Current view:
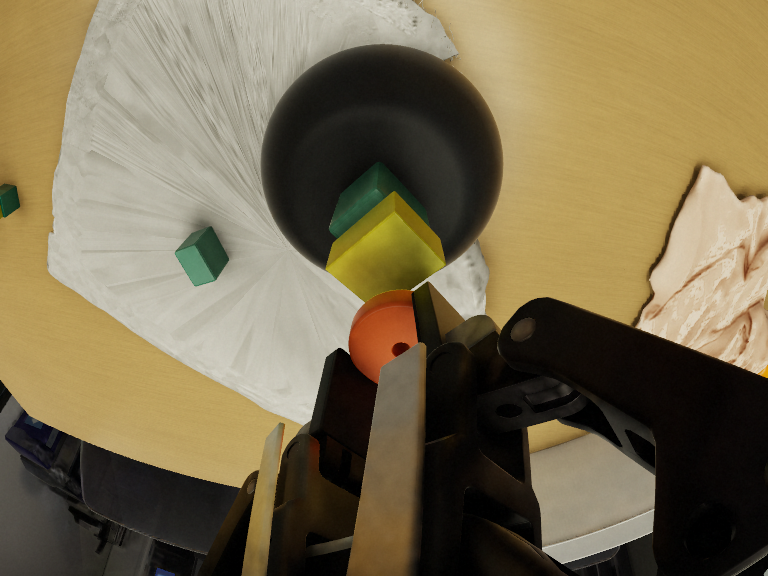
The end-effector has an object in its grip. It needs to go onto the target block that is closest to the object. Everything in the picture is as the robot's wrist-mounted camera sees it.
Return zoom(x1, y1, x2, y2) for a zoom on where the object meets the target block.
zoom(260, 180, 510, 430)
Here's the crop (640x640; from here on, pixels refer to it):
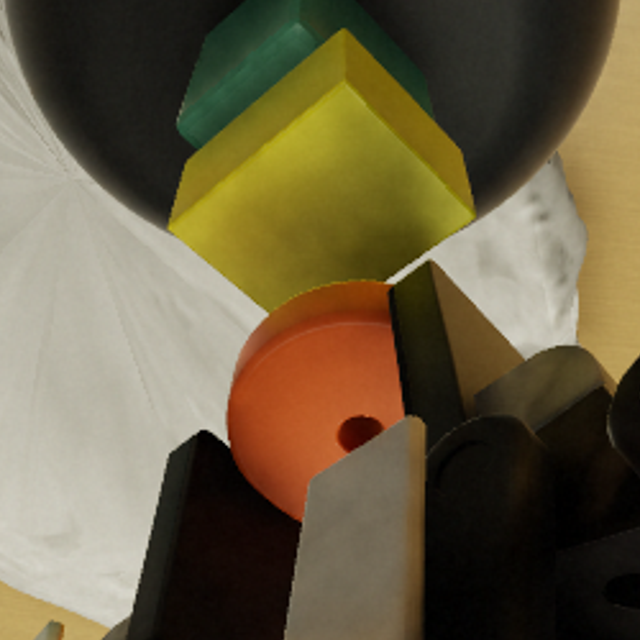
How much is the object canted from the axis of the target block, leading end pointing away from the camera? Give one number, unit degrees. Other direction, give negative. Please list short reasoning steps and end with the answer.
Leading end at (360, 390)
10 mm back along its center line: (361, 432)
If it were straight, that would be at (361, 442)
The difference has a component of 9.4 px towards the camera
At about 5.18 px/mm, that's 9.4 / 5.18 = 1.8 mm
Its back end leans asin(1.8 / 10) = 10° that way, so its leading end points away from the camera
Final answer: 10
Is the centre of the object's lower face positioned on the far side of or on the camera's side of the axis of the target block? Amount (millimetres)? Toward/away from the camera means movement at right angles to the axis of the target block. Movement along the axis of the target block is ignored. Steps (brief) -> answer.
Leading end at (360, 390), target block at (320, 223)
Gap along the axis ≈ 17.4 mm
Pushed straight on, it lands at (358, 313)
Its miss has a component of 90.3 px away from the camera
Scale that way ≈ 5.39 px/mm
Offset = 90.3 / 5.39 = 16.8 mm
Final answer: far side, 16.8 mm
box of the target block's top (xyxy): [163, 78, 480, 344]
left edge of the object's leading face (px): (233, 389)
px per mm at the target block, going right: 6.9
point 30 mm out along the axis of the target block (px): (316, 361)
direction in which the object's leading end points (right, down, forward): [0.03, -0.44, 0.90]
